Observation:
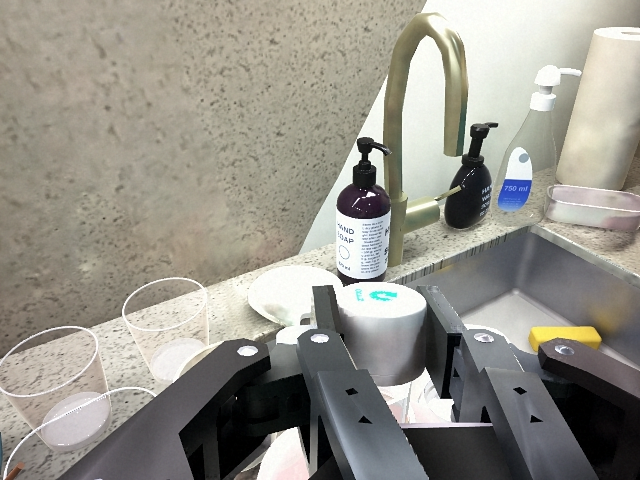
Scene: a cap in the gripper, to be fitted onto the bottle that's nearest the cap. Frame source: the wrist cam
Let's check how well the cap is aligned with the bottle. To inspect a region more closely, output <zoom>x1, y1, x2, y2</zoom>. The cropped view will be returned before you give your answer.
<zoom>270, 280, 450, 460</zoom>
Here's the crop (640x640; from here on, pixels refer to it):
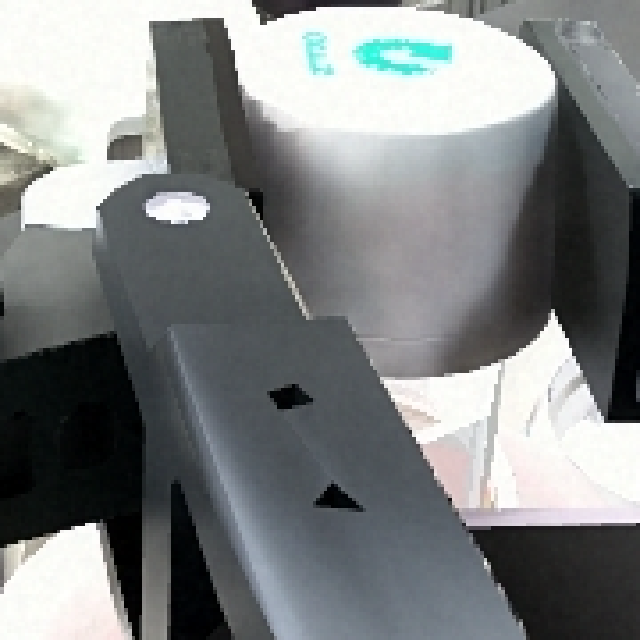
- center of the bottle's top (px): x=371, y=342
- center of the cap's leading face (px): x=378, y=286
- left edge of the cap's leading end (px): x=209, y=269
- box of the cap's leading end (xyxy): [207, 206, 551, 382]
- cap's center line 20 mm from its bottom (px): x=391, y=93
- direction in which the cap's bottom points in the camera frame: [-0.03, 0.96, 0.27]
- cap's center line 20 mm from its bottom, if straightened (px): x=388, y=128
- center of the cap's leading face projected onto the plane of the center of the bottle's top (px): x=375, y=346

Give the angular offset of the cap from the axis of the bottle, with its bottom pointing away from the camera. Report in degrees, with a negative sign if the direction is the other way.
-17

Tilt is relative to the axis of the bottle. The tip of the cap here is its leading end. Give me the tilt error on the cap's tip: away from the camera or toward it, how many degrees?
Toward the camera, 17°

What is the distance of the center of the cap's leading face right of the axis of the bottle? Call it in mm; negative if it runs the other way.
0.4

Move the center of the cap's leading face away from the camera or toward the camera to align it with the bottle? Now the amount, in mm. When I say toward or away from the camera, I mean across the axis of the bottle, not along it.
away, 0.5 mm
